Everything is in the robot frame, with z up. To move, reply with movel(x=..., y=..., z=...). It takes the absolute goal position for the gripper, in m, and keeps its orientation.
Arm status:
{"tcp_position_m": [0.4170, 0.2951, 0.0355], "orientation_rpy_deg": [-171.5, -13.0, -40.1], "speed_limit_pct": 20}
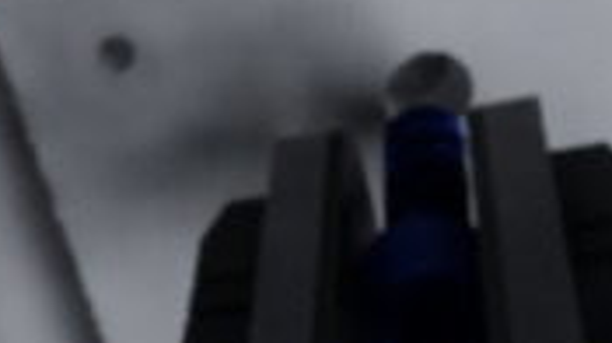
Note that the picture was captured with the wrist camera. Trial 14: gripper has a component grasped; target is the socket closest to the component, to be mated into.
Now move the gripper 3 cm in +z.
movel(x=0.4170, y=0.2951, z=0.0655)

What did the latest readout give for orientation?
[-171.5, -13.0, -40.1]

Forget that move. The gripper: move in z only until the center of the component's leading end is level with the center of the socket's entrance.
movel(x=0.4170, y=0.2951, z=0.0313)
